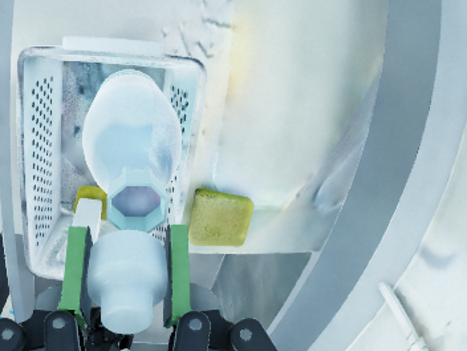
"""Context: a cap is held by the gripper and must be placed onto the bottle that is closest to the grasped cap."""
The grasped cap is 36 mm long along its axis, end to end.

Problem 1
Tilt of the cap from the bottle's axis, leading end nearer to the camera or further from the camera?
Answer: nearer

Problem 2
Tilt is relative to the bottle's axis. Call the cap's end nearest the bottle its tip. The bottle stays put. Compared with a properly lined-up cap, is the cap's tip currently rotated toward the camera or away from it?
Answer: The tip is rotated 3° toward the camera.

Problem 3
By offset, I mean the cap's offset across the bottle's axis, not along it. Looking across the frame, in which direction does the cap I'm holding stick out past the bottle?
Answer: To the left.

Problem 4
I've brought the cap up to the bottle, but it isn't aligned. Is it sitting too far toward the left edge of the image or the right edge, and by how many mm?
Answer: The left edge, 4.9 mm

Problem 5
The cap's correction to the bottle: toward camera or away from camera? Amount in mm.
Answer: Toward camera, 18.9 mm.

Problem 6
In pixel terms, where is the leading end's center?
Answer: [127, 257]

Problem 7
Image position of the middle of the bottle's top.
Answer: [137, 210]

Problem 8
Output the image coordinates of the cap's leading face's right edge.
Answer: [165, 255]

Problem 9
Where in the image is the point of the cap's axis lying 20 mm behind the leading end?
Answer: [127, 290]

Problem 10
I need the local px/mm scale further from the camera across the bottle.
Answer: 1.9

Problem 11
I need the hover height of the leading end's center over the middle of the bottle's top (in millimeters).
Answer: 10.1

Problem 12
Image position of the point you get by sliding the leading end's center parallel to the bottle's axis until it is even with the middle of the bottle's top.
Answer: [127, 243]

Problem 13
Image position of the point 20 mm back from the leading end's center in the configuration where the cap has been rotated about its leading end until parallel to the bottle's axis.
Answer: [127, 289]
